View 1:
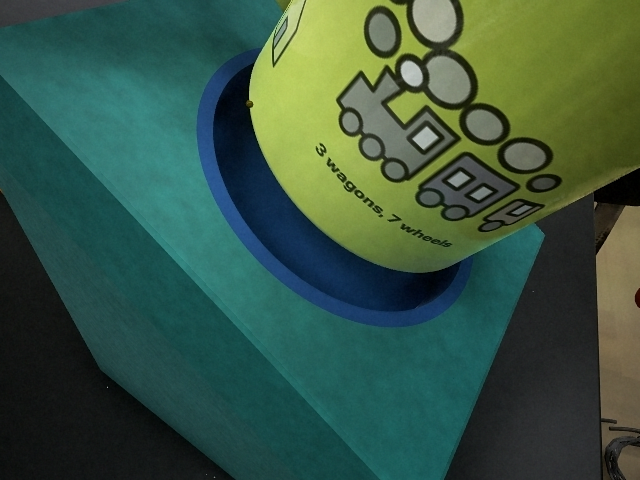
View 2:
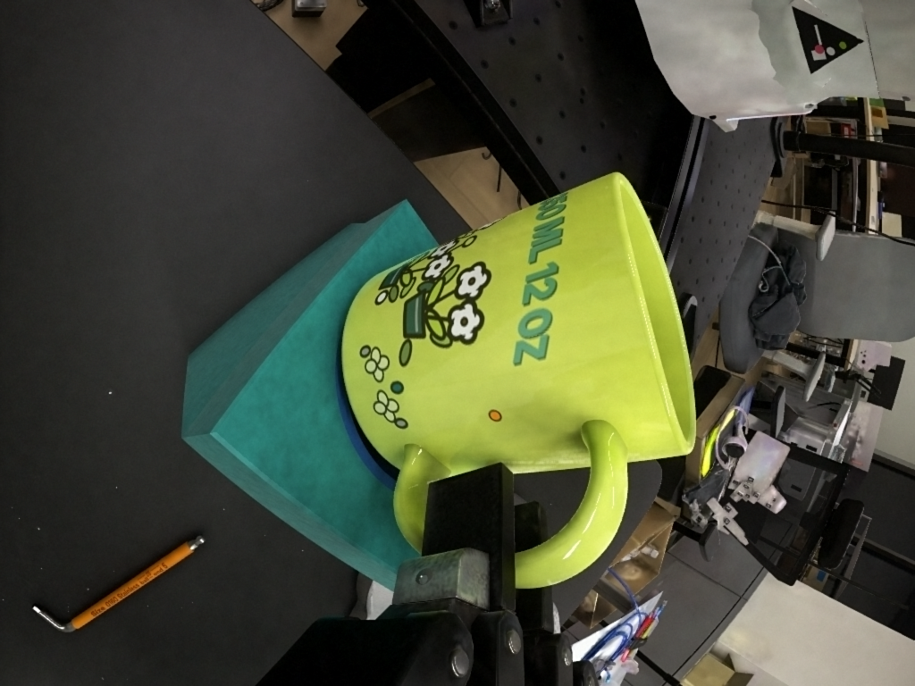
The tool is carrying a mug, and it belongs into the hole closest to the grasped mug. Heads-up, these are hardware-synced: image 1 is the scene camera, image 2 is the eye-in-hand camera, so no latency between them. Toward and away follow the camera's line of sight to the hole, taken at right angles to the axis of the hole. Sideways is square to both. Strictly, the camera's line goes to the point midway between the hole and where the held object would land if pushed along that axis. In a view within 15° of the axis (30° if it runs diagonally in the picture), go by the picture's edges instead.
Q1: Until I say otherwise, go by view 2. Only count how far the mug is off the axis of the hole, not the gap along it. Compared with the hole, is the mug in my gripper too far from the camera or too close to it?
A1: It's too close to the camera.
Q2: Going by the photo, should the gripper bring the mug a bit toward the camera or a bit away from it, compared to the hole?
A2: A bit away from the camera, 7.4 mm.
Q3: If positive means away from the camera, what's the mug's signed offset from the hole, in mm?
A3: -7.4 mm
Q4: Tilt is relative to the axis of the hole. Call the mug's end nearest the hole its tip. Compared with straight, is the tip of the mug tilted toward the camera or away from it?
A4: The tip is tilted 2° toward the camera.
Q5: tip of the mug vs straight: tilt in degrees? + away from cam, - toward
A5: -2°
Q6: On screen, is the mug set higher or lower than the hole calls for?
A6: higher
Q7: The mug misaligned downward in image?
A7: No
